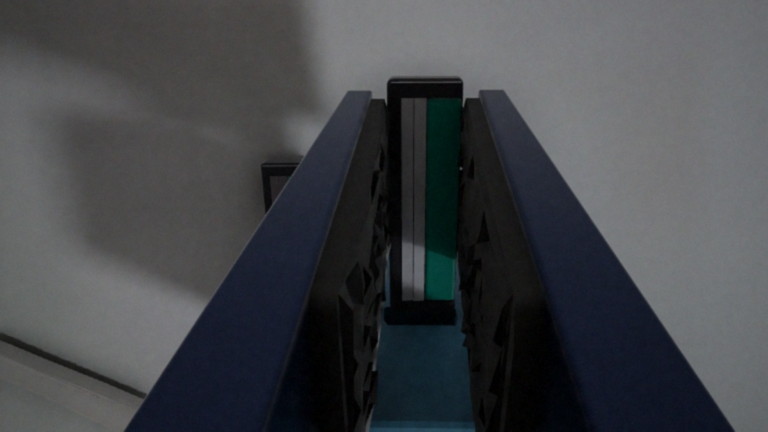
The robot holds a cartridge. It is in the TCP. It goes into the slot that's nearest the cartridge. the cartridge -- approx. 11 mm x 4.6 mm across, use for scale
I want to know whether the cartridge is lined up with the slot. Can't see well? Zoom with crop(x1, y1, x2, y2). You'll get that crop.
crop(220, 70, 550, 400)
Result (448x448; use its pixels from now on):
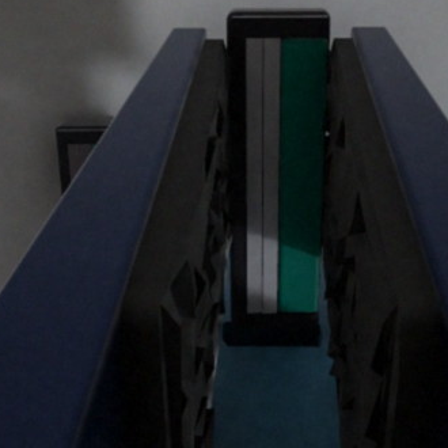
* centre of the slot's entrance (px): (271, 333)
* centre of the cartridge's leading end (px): (274, 322)
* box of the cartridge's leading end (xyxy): [230, 311, 318, 333]
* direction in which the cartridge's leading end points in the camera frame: [0.02, 0.92, 0.38]
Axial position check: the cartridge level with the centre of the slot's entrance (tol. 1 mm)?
yes
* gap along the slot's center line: 0.3 mm
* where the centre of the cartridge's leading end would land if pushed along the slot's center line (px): (274, 324)
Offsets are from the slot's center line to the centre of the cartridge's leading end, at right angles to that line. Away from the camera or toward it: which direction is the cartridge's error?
Away from the camera.
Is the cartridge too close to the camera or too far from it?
Too far
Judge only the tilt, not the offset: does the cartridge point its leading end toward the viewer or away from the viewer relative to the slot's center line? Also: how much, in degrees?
away, 2°
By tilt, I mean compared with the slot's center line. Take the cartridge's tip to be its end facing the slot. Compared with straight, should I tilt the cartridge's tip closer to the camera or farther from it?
Closer to the camera.
